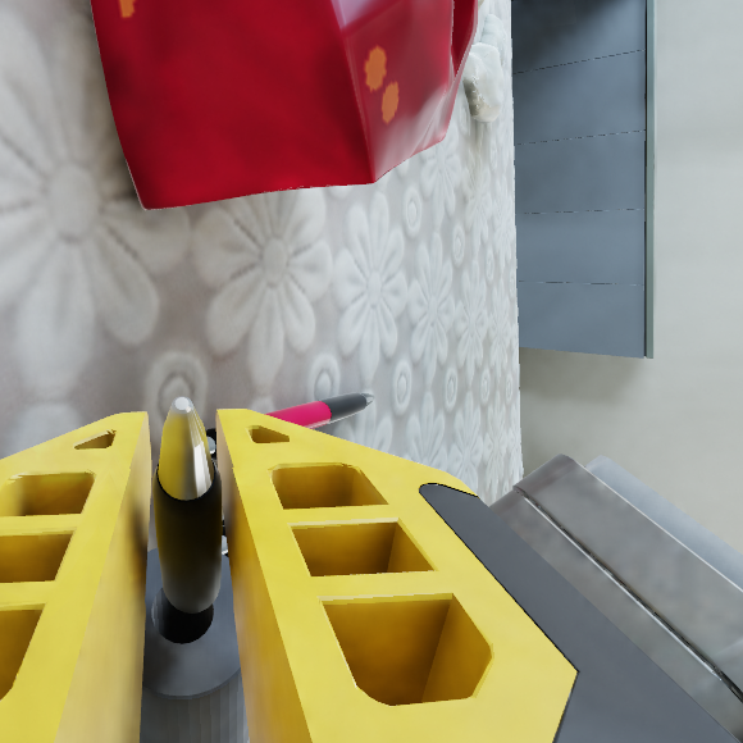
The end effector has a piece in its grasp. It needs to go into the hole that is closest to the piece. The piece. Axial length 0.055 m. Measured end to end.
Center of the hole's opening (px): (181, 610)
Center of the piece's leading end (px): (190, 579)
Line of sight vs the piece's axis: 18°
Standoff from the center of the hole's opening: 9 mm
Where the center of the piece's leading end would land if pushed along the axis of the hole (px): (192, 611)
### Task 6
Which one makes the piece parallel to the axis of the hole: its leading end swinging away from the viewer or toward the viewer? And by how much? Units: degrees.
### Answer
Toward, 16°
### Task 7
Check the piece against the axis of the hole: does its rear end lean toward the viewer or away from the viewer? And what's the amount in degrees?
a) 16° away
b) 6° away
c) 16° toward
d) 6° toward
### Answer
c
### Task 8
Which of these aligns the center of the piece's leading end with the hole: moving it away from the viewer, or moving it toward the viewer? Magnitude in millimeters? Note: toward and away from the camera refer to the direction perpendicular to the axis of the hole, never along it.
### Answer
0 mm
